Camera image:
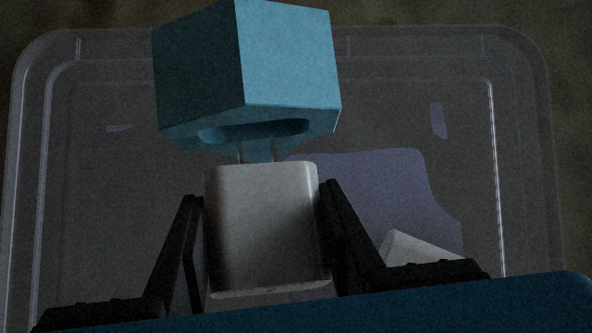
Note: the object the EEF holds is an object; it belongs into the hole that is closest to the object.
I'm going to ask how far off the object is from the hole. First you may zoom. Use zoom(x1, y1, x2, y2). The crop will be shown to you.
zoom(120, 60, 380, 320)
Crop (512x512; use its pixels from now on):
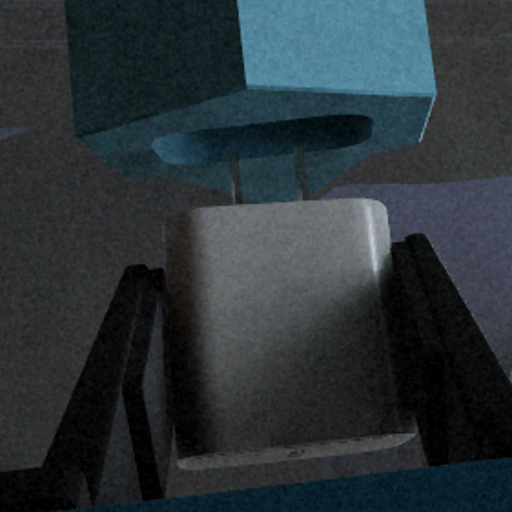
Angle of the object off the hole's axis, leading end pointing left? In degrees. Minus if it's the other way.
0
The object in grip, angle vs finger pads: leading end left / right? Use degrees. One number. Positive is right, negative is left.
0
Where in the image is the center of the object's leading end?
[265, 149]
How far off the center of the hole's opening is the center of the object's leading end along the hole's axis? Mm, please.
3.0 mm
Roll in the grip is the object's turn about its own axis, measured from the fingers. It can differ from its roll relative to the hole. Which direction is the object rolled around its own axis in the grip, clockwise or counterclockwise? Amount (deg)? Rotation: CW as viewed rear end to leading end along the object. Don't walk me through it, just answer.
8 degrees clockwise
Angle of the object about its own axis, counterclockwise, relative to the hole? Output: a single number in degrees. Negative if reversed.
-10
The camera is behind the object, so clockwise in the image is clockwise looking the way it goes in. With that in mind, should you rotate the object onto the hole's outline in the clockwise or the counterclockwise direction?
Rotate it in the counterclockwise direction.
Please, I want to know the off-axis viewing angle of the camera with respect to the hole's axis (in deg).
76
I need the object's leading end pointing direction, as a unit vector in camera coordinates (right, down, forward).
[-0.12, -0.94, 0.31]
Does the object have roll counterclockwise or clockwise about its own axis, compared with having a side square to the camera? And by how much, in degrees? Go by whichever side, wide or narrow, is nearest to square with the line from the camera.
7 degrees clockwise
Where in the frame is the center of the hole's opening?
[264, 141]
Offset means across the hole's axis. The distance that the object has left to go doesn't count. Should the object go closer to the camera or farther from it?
Farther
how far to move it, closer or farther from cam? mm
farther, 5.7 mm
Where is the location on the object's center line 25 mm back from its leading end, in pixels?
[277, 271]
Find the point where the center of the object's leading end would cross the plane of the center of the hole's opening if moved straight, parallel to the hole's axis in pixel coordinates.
[264, 134]
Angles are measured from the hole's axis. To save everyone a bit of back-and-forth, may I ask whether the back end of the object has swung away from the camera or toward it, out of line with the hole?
Toward
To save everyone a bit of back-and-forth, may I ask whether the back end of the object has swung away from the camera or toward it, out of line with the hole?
Toward
